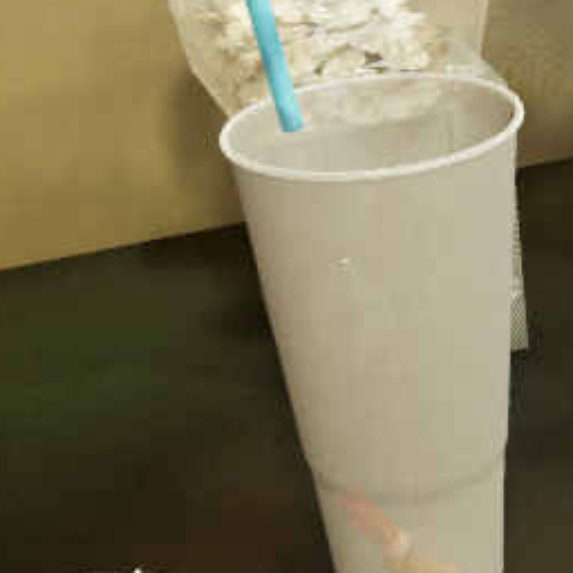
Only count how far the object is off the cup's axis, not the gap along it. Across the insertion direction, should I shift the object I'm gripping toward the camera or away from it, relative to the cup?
I should shift it away from the camera.

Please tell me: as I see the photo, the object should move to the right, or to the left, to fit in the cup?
To the right

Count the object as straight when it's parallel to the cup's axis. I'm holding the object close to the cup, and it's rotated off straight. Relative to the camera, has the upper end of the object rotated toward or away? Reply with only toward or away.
away

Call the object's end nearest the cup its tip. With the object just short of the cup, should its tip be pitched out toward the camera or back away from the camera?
Back away from the camera

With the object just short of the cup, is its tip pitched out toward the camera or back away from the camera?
Out toward the camera

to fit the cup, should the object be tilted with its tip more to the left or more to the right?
left
